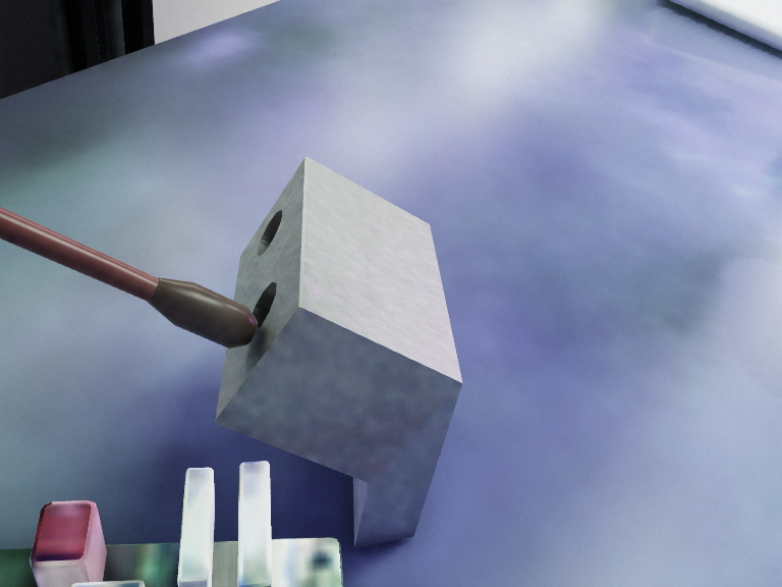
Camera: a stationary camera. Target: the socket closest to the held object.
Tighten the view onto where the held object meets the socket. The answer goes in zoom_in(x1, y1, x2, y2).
zoom_in(70, 240, 300, 470)
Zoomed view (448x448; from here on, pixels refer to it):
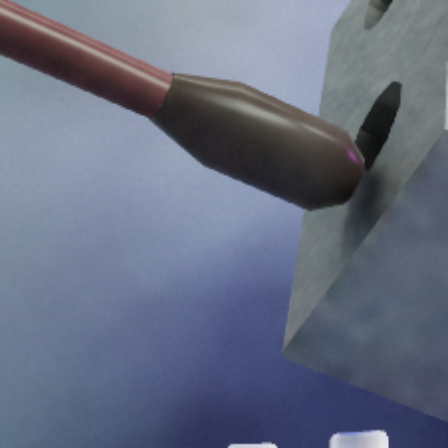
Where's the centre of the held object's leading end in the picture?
[352, 181]
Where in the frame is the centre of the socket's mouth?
[372, 133]
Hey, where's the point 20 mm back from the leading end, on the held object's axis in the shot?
[161, 96]
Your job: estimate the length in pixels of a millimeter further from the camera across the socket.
2.4
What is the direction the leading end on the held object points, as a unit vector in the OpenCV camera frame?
[0.83, 0.41, 0.38]
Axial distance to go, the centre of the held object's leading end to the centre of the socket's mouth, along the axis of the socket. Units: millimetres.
1.3 mm
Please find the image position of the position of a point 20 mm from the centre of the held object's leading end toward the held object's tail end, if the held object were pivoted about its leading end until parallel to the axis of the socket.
[161, 96]
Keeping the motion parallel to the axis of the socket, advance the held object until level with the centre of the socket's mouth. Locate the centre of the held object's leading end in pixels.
[364, 186]
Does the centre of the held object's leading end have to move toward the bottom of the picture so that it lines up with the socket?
no
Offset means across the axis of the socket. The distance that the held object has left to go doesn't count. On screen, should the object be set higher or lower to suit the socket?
higher
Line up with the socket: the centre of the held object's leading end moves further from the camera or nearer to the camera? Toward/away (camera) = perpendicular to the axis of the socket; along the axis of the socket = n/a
further
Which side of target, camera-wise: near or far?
Near.
